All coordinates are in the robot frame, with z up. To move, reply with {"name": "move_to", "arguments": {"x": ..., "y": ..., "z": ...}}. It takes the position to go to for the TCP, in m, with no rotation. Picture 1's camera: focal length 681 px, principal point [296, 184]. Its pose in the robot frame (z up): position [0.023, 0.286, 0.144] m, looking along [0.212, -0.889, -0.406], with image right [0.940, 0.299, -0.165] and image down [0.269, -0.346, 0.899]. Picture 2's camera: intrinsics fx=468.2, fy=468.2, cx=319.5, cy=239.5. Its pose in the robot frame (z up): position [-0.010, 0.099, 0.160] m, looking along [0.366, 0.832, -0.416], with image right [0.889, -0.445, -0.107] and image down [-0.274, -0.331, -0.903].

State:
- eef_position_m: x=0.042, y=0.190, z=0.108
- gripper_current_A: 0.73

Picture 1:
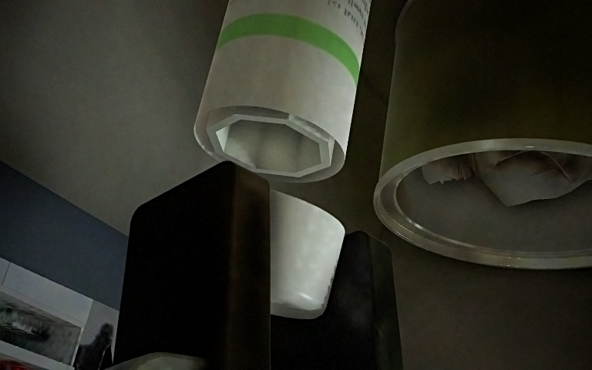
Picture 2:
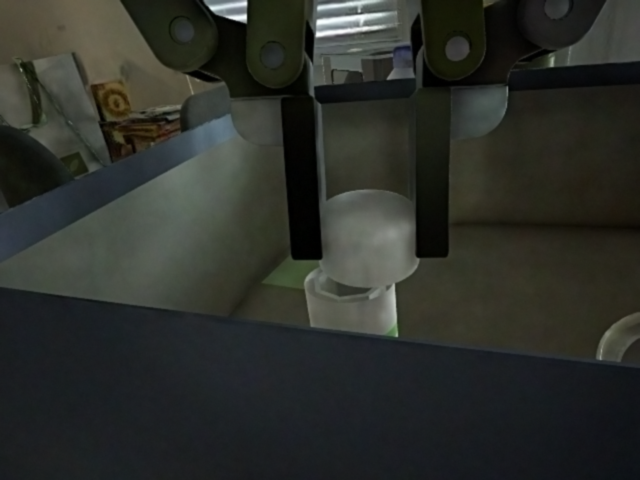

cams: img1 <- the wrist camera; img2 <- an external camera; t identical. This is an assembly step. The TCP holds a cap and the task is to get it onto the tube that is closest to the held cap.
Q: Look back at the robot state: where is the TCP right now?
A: x=0.042, y=0.190, z=0.108
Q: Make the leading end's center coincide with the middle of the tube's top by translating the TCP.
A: {"name": "move_to", "arguments": {"x": 0.039, "y": 0.196, "z": 0.100}}
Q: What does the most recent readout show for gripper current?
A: 0.73 A
